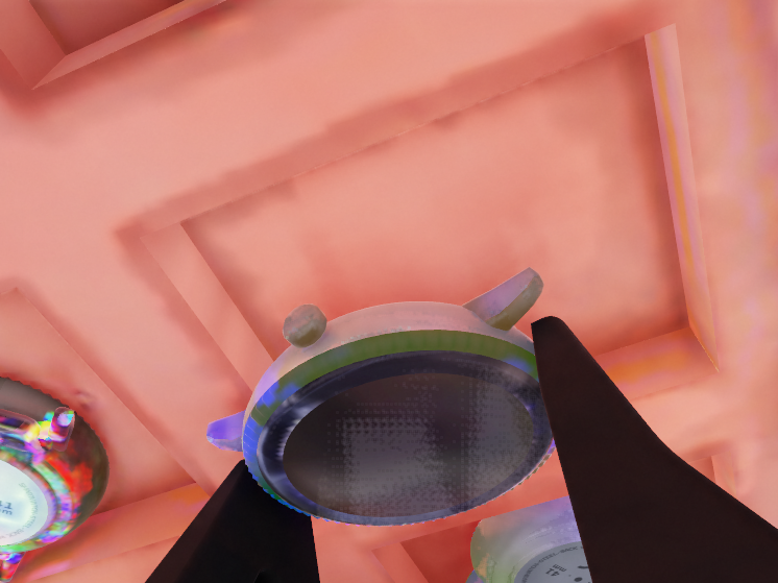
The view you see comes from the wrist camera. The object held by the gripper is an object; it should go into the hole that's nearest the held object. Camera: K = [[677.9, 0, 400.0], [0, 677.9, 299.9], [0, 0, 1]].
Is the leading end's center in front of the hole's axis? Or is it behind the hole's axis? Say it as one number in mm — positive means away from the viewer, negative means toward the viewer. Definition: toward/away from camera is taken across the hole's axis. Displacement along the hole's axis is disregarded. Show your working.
Leading end at [399, 387], hole at [459, 310]
Gap along the axis ≈ 5.6 mm
Pushed straight in, it lands at [397, 360]
Its miss has a component of 41.1 px away from the viewer
Scale that way ≈ 5.26 px/mm
Offset = 41.1 / 5.26 = 7.8 mm
Answer: +7.8
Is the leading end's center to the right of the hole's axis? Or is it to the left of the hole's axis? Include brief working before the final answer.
Leading end at [399, 387], hole at [459, 310]
Gap along the axis ≈ 5.6 mm
Pushed straight in, it lands at [397, 360]
Its miss has a component of 68.1 px to the left
Scale that way ≈ 6.91 px/mm
Offset = 68.1 / 6.91 = 9.9 mm
Answer: Left
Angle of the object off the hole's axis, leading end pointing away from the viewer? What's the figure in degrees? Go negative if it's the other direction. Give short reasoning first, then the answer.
If it were straight, the object would be seen about 44° from end-on
It's seen about 52° from end-on
Its rear end leans 52 - 44 = 8° away from the viewer, so its leading end points toward the viewer
Answer: -8
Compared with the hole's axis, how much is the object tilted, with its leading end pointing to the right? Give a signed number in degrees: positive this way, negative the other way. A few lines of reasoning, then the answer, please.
Leading end at [399, 387]
10 mm back along its center line: [408, 447]
If it were straight, that would be at [404, 441]
The difference has a component of 3.6 px to the right
At about 7.64 px/mm, that's 3.6 / 7.64 = 0.5 mm
Its rear end leans asin(0.5 / 10) = 3° that way, so its leading end points to the left
Answer: -3
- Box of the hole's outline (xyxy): [132, 19, 723, 491]
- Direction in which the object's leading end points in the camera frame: [-0.12, -0.69, 0.71]
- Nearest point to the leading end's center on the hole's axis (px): [464, 336]
